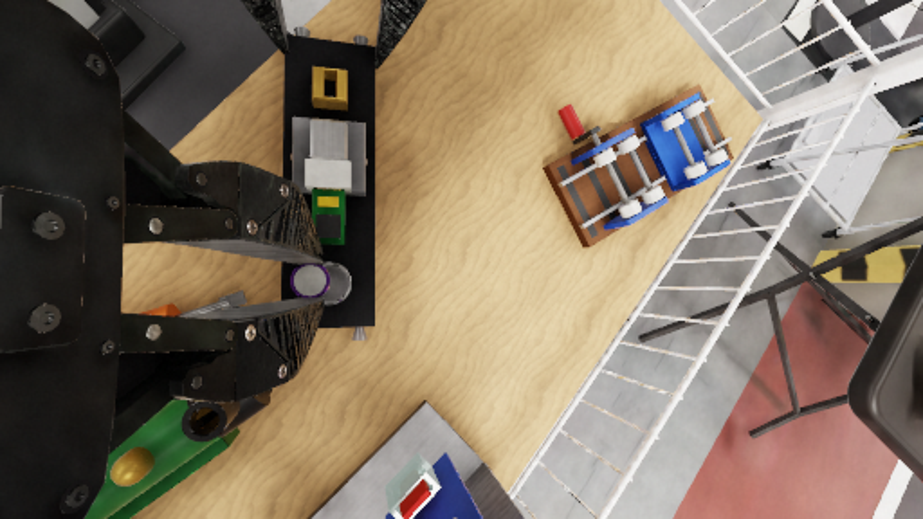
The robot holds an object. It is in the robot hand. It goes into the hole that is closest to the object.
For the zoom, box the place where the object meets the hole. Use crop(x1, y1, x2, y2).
crop(220, 190, 410, 380)
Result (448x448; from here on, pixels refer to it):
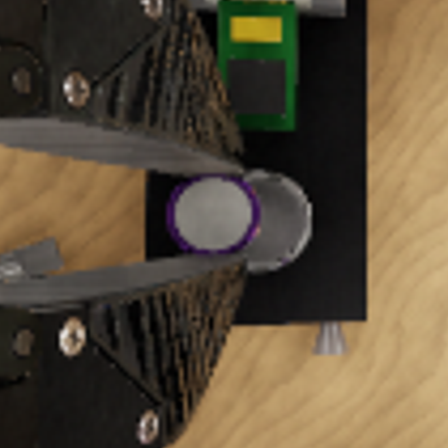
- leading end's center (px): (217,214)
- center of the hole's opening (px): (257,220)
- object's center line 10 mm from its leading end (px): (213,214)
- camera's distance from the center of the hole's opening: 22.6 cm
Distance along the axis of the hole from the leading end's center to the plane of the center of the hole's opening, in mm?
Hard to tell when looking along the axis: about 0 to 18 mm. A look from the side would settle it.
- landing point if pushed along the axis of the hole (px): (220,214)
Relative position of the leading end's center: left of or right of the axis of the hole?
left
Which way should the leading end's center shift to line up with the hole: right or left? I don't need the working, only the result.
right
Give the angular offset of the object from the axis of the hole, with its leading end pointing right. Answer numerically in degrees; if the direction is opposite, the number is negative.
0
